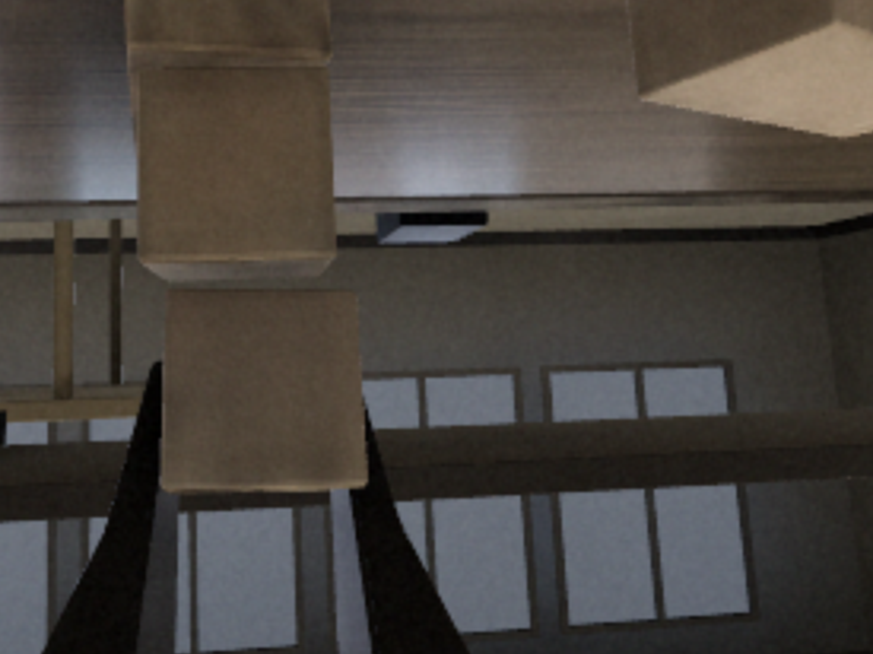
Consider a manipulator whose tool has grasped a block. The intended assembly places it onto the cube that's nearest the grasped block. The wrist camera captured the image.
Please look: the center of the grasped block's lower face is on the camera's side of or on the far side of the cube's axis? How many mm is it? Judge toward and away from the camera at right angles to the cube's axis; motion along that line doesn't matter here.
Hard to tell from this view: probably between 3 mm to the camera's side and 16 mm to the far side. I'd look again from closer, or from another side.
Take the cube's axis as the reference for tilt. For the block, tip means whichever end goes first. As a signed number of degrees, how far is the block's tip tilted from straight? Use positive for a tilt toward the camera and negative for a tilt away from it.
-11°
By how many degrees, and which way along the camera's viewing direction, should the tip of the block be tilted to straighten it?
11° toward the camera
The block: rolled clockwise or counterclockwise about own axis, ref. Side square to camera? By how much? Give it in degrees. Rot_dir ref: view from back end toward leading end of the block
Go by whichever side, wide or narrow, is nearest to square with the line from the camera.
clockwise, 5°
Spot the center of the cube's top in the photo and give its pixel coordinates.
(240, 272)
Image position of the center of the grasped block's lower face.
(254, 311)
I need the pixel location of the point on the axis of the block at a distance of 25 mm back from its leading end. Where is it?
(255, 465)
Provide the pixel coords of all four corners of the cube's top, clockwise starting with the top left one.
(136, 263), (340, 258), (321, 279), (161, 283)
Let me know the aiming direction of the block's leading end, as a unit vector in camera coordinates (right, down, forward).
[-0.02, -0.95, 0.31]
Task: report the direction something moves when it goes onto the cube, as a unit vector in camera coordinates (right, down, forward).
[-0.03, -0.99, 0.13]
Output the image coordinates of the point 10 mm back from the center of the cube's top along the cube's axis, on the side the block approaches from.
(242, 333)
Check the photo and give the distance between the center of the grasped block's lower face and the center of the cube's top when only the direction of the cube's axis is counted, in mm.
6 mm
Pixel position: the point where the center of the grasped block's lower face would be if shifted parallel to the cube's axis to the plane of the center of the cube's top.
(253, 274)
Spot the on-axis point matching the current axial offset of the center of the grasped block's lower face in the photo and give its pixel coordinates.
(241, 310)
